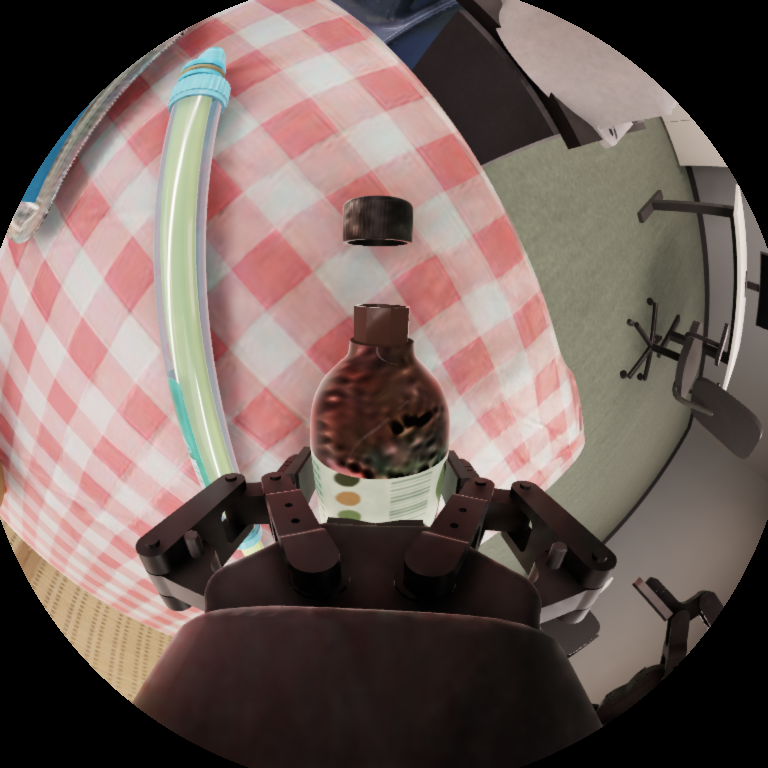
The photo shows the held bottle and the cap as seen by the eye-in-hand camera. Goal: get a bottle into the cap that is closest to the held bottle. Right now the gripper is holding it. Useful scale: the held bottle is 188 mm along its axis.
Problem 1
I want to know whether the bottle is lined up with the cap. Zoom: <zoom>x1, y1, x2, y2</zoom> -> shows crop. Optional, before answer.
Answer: <zoom>180, 150, 530, 500</zoom>
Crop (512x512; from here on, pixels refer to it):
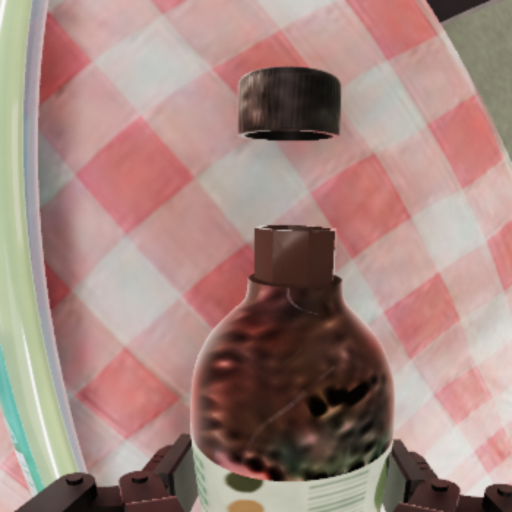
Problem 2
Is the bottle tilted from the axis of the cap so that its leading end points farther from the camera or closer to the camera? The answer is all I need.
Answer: Farther
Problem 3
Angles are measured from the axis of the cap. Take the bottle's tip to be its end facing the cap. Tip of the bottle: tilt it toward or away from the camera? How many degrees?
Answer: Toward, 2°
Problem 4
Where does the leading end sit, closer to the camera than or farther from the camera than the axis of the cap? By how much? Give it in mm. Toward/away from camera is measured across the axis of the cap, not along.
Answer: Unclear from this view: probably between 8.0 mm closer and 8.0 mm farther. A closer look or another angle would help.
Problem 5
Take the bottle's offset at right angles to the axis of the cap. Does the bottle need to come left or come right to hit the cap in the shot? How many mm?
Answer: Left, 2.6 mm
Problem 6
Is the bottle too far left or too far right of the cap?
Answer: right
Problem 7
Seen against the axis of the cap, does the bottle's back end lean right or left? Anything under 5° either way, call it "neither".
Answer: neither
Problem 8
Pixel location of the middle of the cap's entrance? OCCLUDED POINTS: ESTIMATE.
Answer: [288, 135]
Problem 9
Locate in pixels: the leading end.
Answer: [296, 227]
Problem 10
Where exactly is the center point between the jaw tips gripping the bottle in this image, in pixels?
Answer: [290, 462]
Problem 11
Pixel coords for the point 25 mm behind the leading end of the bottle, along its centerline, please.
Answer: [294, 314]
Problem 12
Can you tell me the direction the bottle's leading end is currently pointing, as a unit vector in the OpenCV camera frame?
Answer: [0.03, -0.94, -0.34]
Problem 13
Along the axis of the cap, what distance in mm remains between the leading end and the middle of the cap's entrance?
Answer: 26.1 mm
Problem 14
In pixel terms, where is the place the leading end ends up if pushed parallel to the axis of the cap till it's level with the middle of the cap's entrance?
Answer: [298, 134]
